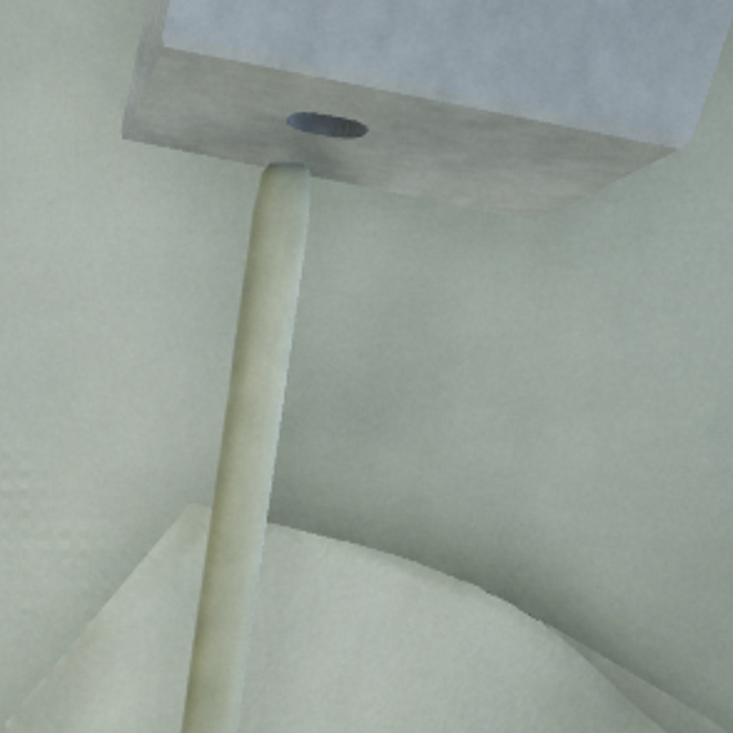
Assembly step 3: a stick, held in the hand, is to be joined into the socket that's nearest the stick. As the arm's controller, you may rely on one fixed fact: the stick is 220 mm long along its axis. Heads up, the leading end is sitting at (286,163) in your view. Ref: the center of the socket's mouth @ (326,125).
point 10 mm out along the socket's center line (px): (287,279)
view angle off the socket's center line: 76°
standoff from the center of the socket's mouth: 1.7 mm
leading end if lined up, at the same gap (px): (320,151)
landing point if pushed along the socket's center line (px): (293,138)

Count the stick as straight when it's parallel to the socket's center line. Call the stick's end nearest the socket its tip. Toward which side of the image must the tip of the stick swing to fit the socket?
Right

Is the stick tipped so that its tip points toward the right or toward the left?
Its tip points toward the left.

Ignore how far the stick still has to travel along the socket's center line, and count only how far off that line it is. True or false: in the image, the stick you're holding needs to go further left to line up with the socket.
False

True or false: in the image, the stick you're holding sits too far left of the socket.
True

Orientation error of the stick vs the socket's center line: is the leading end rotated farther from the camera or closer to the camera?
closer

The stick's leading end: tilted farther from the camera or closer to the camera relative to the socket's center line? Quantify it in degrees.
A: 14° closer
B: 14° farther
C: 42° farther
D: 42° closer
A

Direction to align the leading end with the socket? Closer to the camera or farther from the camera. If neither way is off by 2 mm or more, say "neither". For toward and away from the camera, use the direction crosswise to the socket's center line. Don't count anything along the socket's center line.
closer

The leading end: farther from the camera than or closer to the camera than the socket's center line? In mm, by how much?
4.5 mm farther
